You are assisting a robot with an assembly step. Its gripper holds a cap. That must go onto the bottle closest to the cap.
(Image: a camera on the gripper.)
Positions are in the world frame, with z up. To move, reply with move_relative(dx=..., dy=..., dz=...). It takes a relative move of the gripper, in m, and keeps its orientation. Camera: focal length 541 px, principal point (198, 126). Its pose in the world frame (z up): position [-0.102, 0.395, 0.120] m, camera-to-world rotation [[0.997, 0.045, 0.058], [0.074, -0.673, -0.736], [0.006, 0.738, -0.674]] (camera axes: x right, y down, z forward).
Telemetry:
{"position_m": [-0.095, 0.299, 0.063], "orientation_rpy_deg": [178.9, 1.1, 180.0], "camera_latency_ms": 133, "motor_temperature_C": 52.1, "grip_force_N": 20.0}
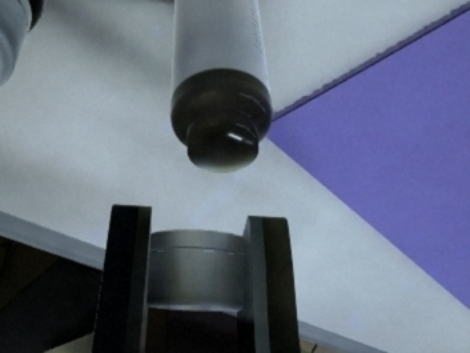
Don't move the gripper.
move_relative(dx=0.000, dy=0.000, dz=0.000)
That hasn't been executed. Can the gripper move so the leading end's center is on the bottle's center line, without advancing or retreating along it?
move_relative(dx=0.005, dy=0.005, dz=0.000)
